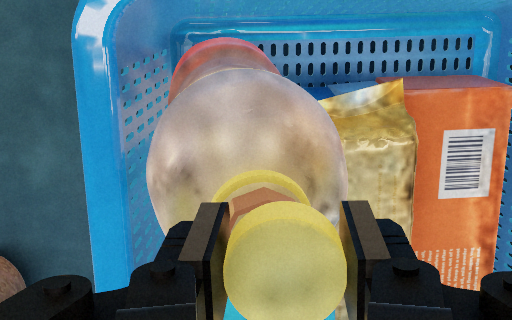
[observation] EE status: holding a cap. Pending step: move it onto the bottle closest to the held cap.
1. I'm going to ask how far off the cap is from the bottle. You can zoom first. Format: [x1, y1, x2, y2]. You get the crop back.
[180, 120, 380, 320]
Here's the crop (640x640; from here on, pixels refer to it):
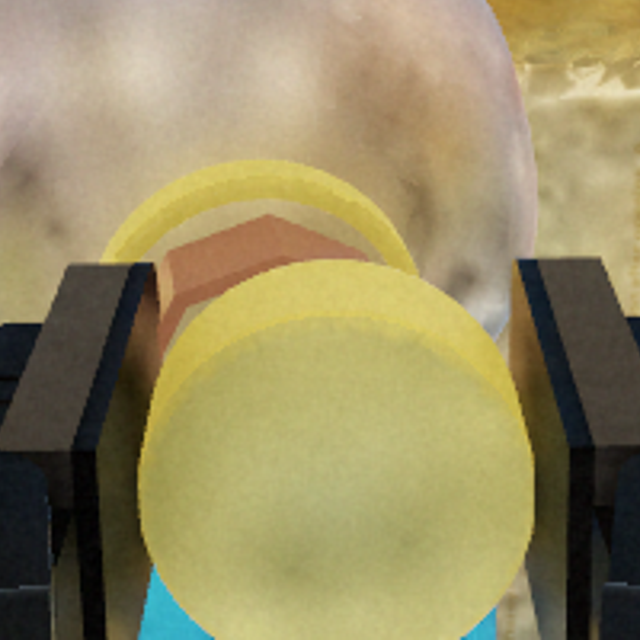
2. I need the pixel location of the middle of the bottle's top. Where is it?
[274, 393]
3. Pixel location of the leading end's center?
[334, 428]
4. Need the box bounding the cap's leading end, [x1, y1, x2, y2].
[150, 254, 519, 593]
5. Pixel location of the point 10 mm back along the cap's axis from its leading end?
[335, 483]
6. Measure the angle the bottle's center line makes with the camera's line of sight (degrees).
26 degrees
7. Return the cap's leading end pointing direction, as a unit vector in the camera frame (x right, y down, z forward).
[0.03, -0.27, 0.96]
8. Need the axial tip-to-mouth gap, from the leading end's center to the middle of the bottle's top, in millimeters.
5.7 mm
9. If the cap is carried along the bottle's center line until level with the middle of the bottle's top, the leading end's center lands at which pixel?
[324, 397]
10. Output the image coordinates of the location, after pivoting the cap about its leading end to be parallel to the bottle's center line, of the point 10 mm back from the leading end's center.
[353, 487]
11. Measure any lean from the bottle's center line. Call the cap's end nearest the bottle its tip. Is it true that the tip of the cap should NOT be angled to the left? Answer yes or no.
no
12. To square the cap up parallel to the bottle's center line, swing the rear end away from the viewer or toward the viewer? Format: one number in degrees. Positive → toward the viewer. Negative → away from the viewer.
-4
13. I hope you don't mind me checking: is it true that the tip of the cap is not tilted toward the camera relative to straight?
Yes
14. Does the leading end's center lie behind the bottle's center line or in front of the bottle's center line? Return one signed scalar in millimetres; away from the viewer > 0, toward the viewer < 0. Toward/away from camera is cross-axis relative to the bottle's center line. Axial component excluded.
1.7
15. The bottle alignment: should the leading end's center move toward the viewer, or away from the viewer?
Toward
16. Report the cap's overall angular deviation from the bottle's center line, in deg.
8 degrees
